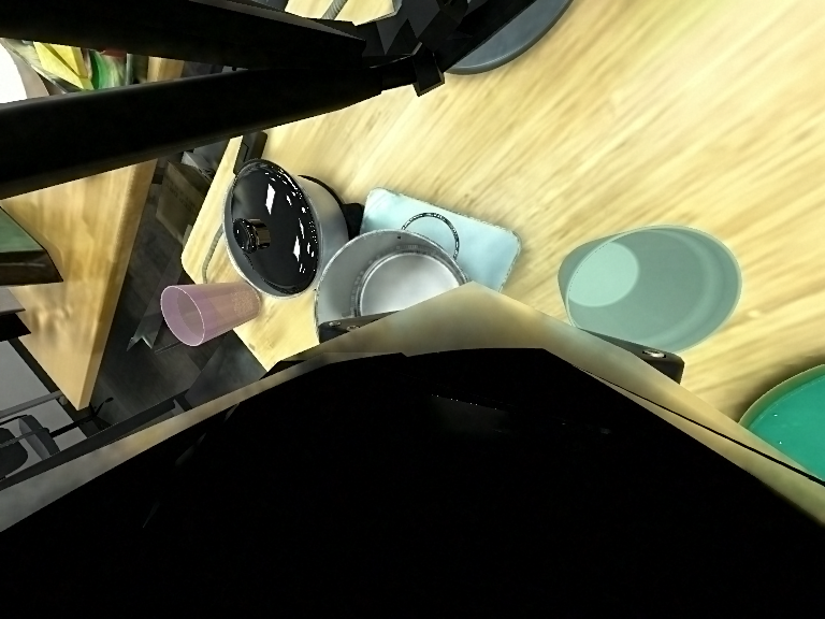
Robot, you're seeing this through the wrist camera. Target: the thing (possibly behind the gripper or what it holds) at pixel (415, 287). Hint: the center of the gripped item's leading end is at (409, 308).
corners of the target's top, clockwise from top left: (369, 183), (526, 235), (457, 381), (339, 323)
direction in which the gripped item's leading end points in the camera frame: [0.25, -0.13, 0.96]

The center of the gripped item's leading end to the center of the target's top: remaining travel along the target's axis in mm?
Unclear from this far: about 16 to 41 mm. A closer look would help.
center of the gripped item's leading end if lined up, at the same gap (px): (408, 292)
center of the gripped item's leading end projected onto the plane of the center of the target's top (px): (416, 302)

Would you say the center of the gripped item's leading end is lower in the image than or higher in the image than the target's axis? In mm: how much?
lower, 14.8 mm

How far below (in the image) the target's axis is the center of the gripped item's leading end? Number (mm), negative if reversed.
14.8

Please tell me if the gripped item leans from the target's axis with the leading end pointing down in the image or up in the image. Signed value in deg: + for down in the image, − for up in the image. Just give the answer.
9

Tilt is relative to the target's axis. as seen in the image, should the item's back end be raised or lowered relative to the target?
it should be lowered.

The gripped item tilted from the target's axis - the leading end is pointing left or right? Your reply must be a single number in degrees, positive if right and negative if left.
-5

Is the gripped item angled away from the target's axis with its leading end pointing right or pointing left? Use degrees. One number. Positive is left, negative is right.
5
